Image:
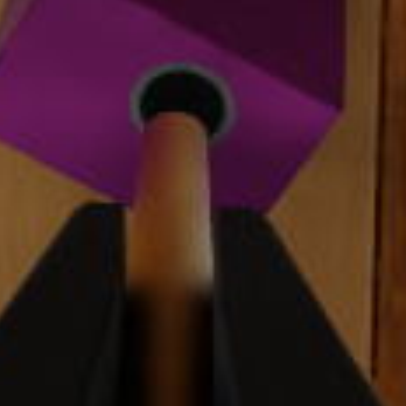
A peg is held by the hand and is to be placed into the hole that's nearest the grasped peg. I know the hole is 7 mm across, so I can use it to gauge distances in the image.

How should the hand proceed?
Tilt the peg's back end 5° to the left and 4° nearer to the camera, pivoting on its leading end. Shift the peg 0.0007 m further from the camera. Then push it straight in.
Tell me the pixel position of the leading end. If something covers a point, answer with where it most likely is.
(174, 137)
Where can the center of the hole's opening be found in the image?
(182, 107)
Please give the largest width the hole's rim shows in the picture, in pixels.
87 px
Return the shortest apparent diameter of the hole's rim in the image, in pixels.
73 px
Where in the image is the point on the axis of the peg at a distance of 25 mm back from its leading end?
(165, 379)
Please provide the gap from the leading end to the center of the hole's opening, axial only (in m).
0.0055 m
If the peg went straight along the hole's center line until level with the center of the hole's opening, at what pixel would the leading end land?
(181, 99)
